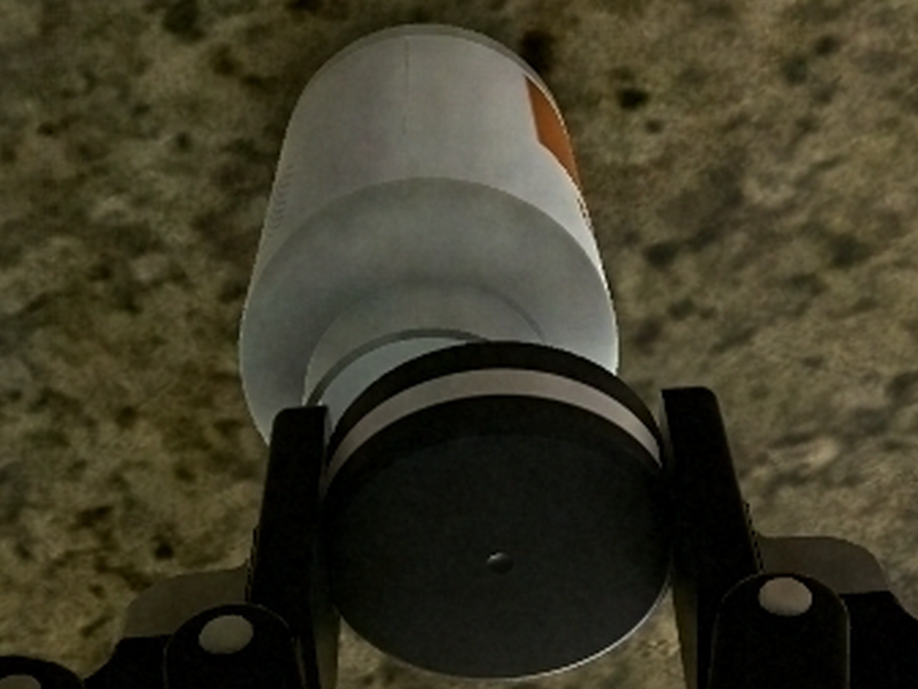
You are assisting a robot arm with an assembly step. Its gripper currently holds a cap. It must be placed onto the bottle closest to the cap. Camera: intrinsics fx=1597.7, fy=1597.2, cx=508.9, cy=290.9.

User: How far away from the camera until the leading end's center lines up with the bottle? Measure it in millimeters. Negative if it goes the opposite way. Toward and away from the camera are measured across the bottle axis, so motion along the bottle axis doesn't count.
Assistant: -0.3
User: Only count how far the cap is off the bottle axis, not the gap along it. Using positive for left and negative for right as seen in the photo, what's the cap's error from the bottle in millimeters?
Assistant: -7.4 mm
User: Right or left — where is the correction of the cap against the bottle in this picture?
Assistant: Left
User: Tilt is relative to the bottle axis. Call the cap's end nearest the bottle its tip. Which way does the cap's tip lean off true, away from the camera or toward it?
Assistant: Toward
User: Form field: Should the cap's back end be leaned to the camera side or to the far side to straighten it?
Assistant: The back end should be leaned 11° to the camera side.
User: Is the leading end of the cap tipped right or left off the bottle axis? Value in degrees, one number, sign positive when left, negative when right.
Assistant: -1
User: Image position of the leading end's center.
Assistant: (495, 474)
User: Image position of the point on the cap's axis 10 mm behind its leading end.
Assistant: (498, 535)
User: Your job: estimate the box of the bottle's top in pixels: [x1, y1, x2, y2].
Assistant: [297, 328, 562, 558]
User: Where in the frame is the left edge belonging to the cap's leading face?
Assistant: (323, 482)
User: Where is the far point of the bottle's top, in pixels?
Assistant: (437, 558)
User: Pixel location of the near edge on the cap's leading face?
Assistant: (490, 337)
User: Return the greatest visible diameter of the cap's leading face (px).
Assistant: 343
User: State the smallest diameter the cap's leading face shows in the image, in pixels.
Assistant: 256
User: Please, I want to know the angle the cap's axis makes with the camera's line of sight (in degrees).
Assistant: 42
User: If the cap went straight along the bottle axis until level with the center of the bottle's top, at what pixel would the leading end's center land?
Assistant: (492, 446)
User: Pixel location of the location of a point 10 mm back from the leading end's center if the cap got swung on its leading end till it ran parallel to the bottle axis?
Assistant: (499, 521)
